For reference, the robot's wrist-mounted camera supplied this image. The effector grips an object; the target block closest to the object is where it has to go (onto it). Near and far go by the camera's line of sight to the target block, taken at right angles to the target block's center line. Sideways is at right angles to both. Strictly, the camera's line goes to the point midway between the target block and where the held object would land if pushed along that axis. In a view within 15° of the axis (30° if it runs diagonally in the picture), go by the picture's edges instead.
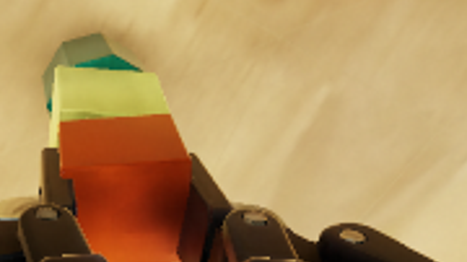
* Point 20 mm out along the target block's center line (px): (121, 184)
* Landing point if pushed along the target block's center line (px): (111, 156)

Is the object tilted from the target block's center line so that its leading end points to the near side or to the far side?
Near side

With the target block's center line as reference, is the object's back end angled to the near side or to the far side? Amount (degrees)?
Far side, 5°
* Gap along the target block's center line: 6 mm

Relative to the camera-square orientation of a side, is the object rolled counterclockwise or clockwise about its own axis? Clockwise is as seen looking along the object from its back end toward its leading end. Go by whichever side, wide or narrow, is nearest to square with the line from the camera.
Clockwise
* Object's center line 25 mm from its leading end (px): (128, 211)
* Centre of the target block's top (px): (110, 156)
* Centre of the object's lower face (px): (115, 164)

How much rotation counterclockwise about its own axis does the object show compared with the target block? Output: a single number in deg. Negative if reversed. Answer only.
9
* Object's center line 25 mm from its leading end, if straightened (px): (129, 203)

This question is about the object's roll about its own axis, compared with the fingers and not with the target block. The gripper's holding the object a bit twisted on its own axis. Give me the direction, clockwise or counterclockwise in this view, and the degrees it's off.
Counterclockwise, 7°

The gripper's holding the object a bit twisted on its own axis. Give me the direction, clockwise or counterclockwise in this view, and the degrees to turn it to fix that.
Clockwise, 7°
